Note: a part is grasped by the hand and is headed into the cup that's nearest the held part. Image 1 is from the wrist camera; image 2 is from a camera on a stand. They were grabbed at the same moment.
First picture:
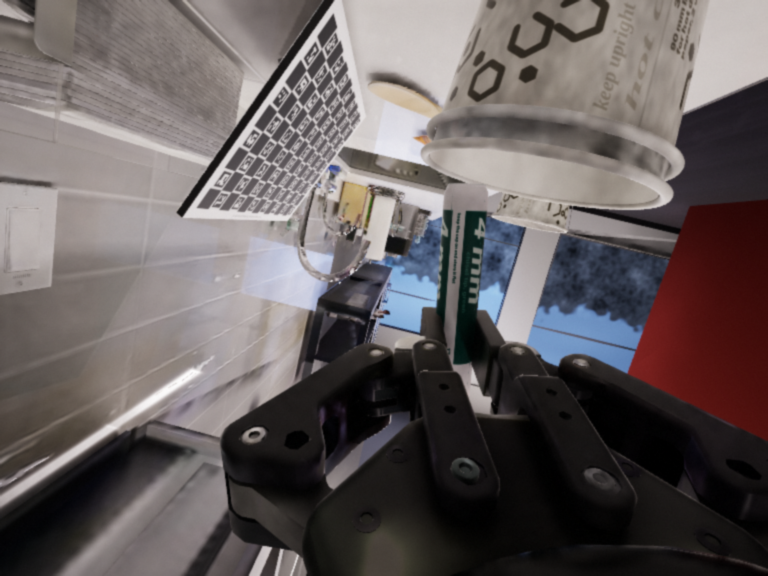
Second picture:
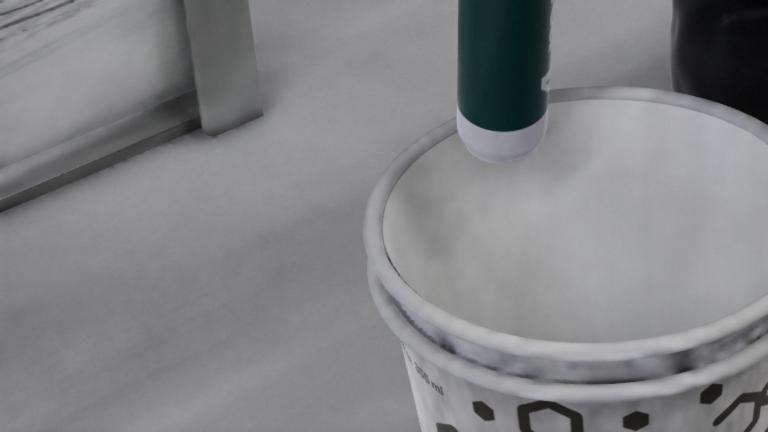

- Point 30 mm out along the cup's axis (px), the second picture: [588, 74]

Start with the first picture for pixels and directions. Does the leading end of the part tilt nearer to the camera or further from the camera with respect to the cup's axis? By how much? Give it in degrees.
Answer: 6° nearer

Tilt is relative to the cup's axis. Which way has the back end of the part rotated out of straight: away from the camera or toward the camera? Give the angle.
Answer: Away from the camera, 6°
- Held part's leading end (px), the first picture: [466, 184]
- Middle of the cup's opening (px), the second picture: [592, 207]
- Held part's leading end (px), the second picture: [501, 138]
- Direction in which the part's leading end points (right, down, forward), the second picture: [0.02, 0.70, 0.72]
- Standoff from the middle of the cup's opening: 6.0 mm
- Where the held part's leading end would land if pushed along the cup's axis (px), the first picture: [470, 169]
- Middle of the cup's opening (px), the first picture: [531, 181]
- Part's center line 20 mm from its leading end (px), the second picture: [503, 63]
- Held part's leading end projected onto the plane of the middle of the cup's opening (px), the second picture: [502, 163]

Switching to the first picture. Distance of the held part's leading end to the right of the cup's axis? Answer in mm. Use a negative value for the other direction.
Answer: -23.9

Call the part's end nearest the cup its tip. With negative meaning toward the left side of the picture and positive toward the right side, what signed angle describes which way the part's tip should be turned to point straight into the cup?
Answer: +10°

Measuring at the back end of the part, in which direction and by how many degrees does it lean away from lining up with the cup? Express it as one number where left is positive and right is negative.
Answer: -10°
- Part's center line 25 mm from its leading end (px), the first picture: [461, 246]
